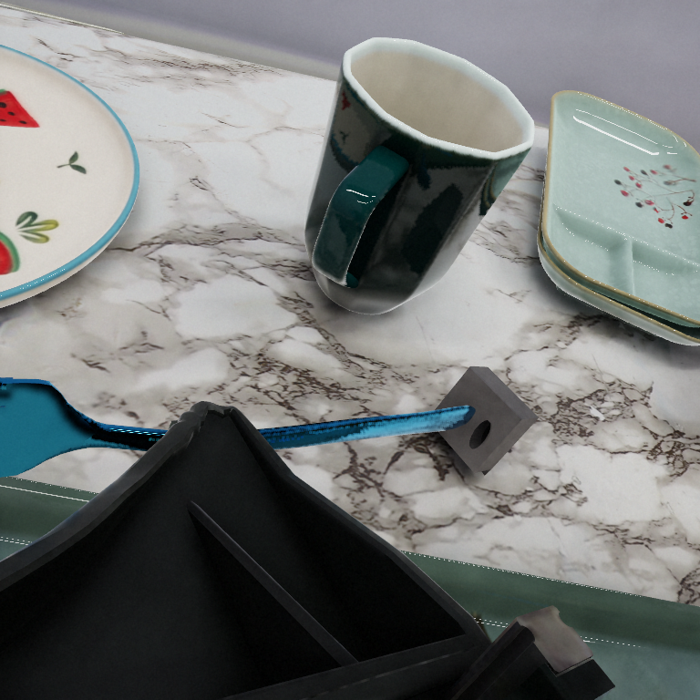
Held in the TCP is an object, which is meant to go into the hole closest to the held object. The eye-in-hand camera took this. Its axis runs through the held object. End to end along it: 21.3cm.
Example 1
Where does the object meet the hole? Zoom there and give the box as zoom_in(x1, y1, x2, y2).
zoom_in(390, 330, 520, 460)
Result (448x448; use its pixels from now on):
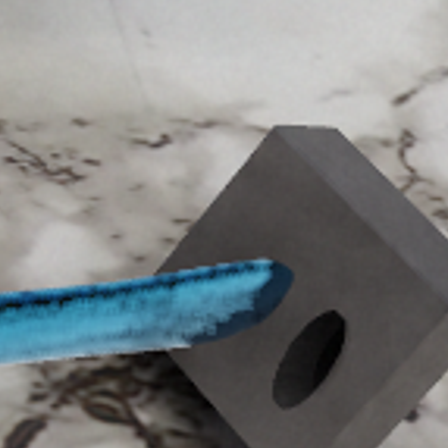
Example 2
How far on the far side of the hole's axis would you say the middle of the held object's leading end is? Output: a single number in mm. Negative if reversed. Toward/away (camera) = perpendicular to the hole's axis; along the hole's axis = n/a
-5.7
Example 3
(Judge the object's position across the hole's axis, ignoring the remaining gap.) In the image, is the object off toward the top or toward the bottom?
Top
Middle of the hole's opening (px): (308, 360)
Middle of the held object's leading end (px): (280, 294)
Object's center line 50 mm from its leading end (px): (35, 321)
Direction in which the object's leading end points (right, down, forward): [0.64, 0.03, 0.76]
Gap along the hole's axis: 15.0 mm
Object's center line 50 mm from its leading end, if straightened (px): (32, 316)
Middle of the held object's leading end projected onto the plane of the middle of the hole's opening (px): (340, 289)
